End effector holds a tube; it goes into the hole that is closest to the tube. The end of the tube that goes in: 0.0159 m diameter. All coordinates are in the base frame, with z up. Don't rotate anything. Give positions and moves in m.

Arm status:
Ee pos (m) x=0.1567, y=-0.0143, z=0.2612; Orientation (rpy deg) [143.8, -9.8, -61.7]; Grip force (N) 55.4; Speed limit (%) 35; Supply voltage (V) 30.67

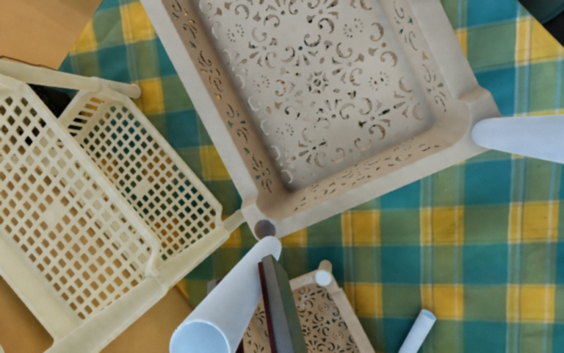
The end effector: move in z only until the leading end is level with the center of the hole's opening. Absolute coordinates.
x=0.1567, y=-0.0143, z=0.2444
